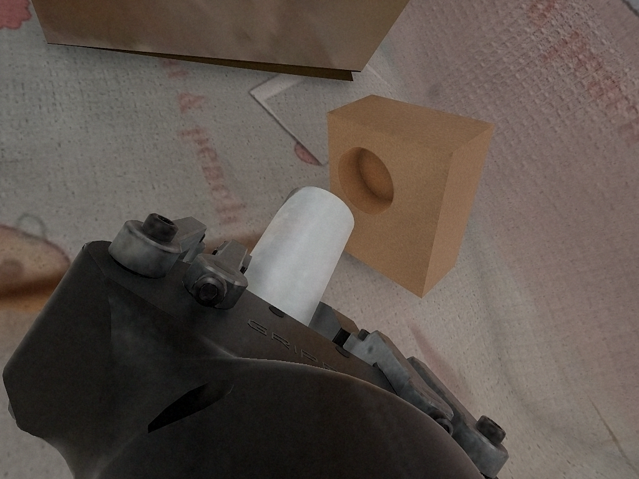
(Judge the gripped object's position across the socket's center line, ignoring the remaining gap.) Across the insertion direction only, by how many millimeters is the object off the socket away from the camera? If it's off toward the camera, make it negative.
+5.4 mm
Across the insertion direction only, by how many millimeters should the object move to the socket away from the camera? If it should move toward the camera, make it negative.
-5.4 mm
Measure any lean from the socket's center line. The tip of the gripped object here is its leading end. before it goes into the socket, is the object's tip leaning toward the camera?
no
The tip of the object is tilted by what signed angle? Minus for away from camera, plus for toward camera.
-7.8°
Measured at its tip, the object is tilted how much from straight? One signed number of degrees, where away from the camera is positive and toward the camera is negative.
+7.8°
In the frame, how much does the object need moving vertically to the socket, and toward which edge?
2.4 mm, toward the top edge
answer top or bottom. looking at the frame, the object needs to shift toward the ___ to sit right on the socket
top
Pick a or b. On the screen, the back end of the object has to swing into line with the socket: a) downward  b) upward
b
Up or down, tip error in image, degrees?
Up 23.8°
